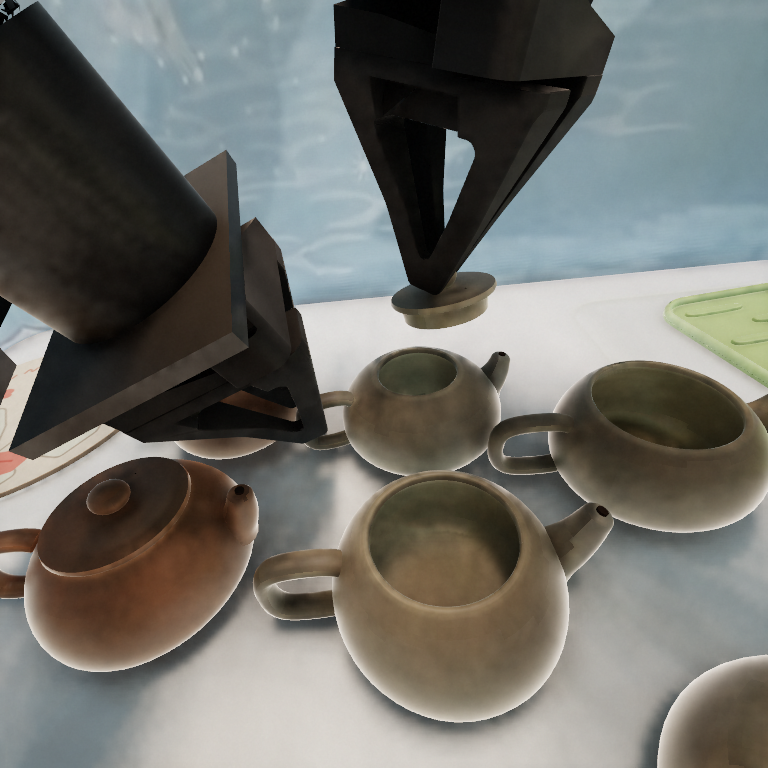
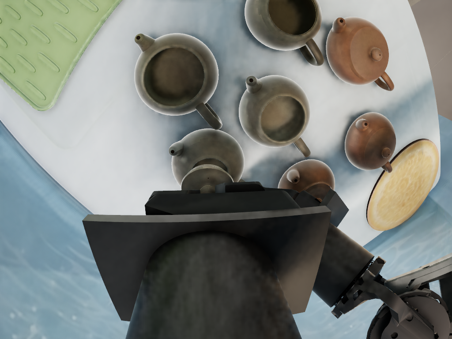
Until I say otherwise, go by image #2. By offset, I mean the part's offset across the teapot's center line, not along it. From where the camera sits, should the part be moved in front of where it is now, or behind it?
behind
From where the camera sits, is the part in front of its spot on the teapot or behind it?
in front
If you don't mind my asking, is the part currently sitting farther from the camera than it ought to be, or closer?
closer
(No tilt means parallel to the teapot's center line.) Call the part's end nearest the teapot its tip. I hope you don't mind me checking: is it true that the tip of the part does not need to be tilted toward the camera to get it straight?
Yes
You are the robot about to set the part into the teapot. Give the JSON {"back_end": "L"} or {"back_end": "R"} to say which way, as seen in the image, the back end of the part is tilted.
{"back_end": "L"}
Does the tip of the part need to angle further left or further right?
Further left
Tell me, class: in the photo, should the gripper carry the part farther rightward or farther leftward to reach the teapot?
It should carry it farther rightward.
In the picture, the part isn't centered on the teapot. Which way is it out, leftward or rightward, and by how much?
Leftward, 2.6 mm
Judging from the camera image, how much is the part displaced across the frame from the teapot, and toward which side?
2.6 mm toward the left
